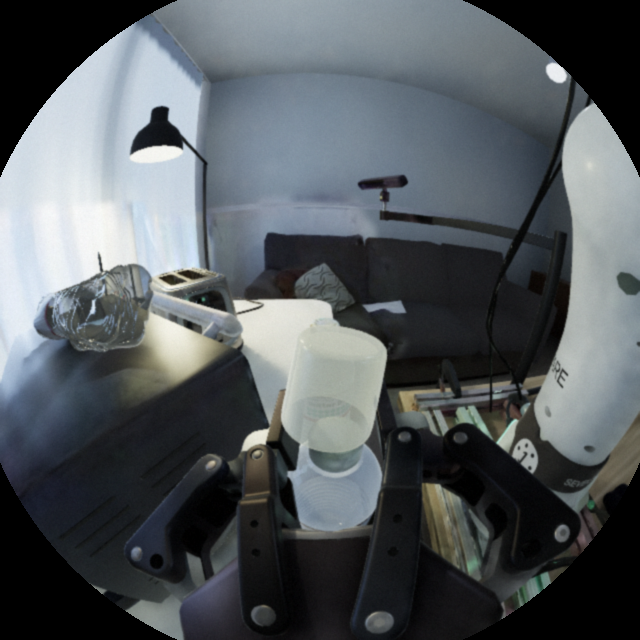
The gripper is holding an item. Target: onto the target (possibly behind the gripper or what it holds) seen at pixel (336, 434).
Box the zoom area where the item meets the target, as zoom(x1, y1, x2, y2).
zoom(240, 320, 430, 510)
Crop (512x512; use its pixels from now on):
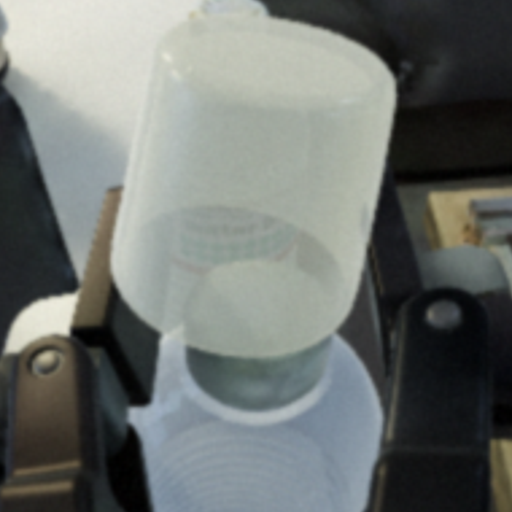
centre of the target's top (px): (260, 308)
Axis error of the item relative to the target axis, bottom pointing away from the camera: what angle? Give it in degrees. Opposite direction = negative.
-8
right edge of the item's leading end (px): (353, 285)
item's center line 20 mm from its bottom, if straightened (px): (237, 176)
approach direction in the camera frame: [-0.01, 0.91, 0.41]
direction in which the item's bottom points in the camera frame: [-0.15, 0.95, 0.27]
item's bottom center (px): (234, 270)
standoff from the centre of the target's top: 13.0 mm
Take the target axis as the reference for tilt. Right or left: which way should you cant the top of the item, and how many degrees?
Left, 8 degrees
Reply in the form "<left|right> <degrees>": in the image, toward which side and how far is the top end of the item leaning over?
right 8
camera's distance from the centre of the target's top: 11.9 cm
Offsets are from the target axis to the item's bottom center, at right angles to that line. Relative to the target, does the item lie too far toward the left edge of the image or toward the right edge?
It lies too far toward the left edge.
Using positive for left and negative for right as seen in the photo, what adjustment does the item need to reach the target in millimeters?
-4.7 mm
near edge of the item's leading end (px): (229, 358)
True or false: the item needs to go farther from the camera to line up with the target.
True
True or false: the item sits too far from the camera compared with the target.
False
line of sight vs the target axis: 39°
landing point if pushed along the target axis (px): (232, 318)
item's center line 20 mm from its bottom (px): (256, 166)
